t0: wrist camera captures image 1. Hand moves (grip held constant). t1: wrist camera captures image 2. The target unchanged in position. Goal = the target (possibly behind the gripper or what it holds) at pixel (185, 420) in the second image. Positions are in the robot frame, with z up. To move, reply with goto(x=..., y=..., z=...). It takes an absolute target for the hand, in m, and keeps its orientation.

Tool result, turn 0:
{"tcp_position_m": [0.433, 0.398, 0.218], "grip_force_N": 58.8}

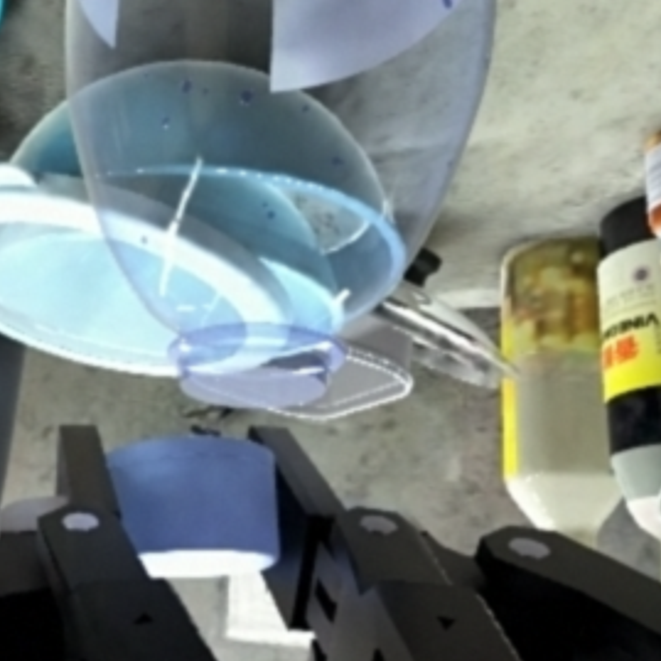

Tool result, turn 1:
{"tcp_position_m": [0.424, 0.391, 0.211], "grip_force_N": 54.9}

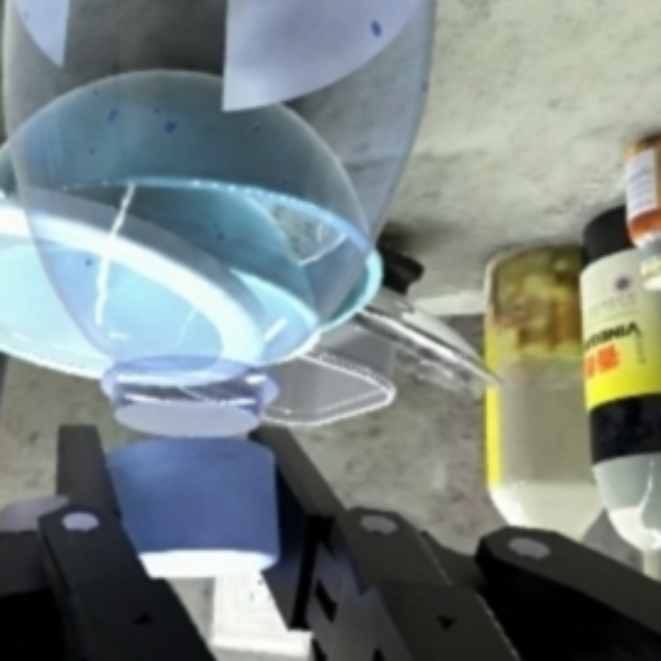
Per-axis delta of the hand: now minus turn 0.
[-0.009, -0.007, -0.007]
